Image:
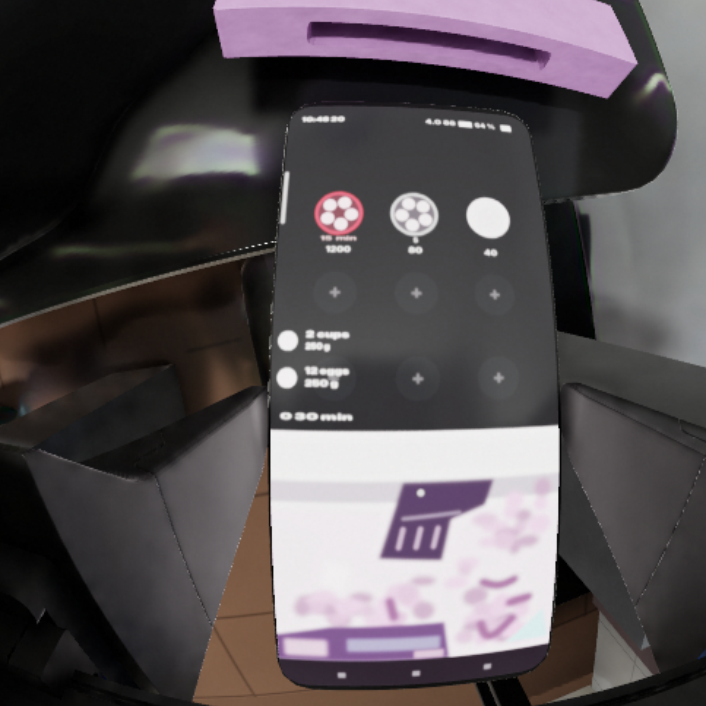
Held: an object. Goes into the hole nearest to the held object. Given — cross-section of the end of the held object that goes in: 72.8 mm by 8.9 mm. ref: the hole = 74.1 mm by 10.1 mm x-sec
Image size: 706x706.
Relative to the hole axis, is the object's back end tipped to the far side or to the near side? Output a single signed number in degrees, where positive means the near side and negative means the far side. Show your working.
Leading end at [411, 108]
50 mm back along its center line: [416, 261]
If it were straight, that would be at [418, 260]
The difference has a component of 0.4 px to the far side
At about 1.34 px/mm, that's 0.4 / 1.34 = 0.3 mm
Its back end leans asin(0.3 / 50) = 0° that way
Answer: 0

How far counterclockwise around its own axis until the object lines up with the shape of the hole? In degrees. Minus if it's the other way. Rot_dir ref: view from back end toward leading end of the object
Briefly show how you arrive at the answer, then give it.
Across its leading end, its midline runs from [304, 107] to [512, 117]
Matched to the hole, that would run from [304, 102] to [510, 122]
So it's rolled about 4° counterclockwise
Answer: -4

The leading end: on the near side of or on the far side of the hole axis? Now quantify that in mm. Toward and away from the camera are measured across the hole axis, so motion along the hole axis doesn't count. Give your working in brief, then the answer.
Leading end at [411, 108], hole at [433, 42]
Gap along the axis ≈ 15.1 mm
Pushed straight in, it lands at [408, 74]
Its miss has a component of 29.8 px to the far side
Scale that way ≈ 2.2 px/mm
Offset = 29.8 / 2.2 = 13.5 mm
Answer: Far side, 13.5 mm

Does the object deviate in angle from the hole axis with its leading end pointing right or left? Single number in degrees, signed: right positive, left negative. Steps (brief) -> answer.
Leading end at [411, 108]
50 mm back along its center line: [416, 261]
If it were straight, that would be at [418, 260]
The difference has a component of 2.7 px left
At about 3.87 px/mm, that's 2.7 / 3.87 = 0.7 mm
Its back end leans asin(0.7 / 50) = 1° that way, so its leading end points right
Answer: 1
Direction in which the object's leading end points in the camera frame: [0.00, -0.98, 0.18]
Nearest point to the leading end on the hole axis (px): [437, 77]
